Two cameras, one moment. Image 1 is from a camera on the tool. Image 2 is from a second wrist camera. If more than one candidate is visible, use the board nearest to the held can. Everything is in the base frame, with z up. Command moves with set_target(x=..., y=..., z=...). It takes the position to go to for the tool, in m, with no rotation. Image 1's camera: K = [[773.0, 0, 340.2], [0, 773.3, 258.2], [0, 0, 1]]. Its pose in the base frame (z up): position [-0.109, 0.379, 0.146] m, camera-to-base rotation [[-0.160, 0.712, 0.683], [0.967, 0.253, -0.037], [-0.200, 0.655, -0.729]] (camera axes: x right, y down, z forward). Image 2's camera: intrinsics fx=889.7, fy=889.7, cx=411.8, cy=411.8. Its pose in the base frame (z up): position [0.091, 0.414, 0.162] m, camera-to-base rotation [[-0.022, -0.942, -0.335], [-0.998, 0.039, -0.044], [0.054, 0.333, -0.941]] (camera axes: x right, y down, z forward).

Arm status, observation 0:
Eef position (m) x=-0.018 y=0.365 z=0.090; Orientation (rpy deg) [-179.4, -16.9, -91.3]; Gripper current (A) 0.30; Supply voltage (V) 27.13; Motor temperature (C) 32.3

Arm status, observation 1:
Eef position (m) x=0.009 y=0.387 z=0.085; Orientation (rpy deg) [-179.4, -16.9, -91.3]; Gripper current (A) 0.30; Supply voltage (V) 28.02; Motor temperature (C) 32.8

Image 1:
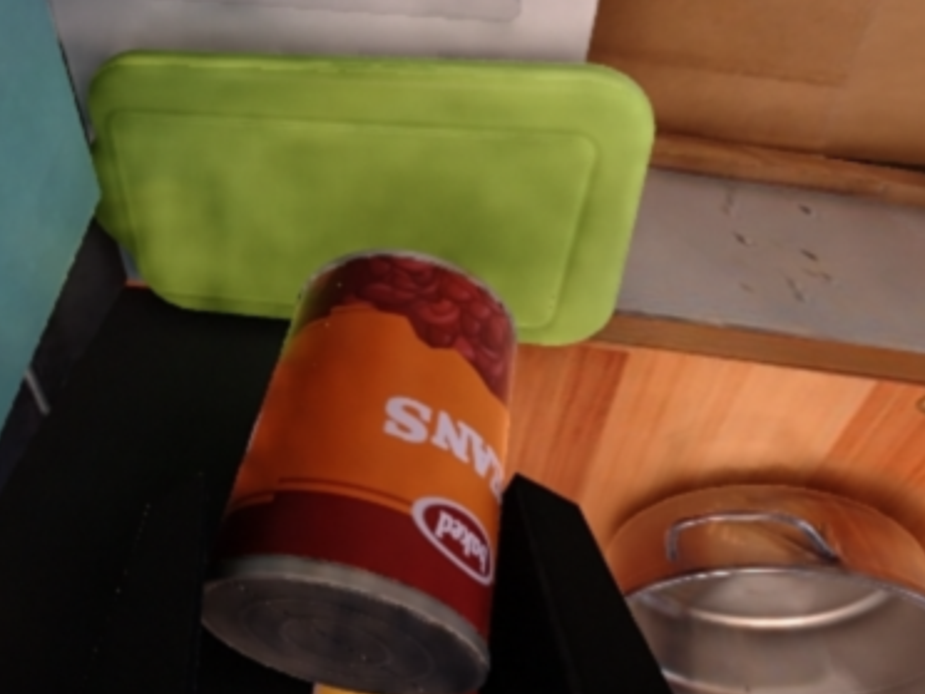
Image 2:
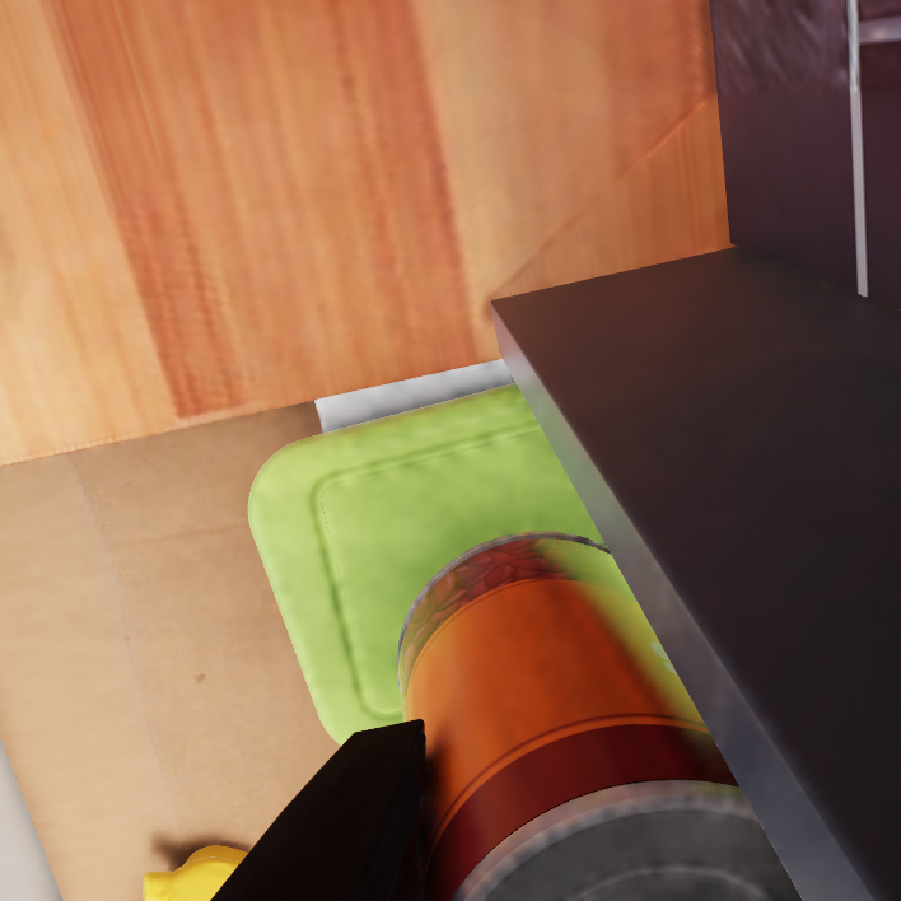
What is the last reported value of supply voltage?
28.02 V
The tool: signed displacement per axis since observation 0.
x=0.027 y=0.022 z=-0.005
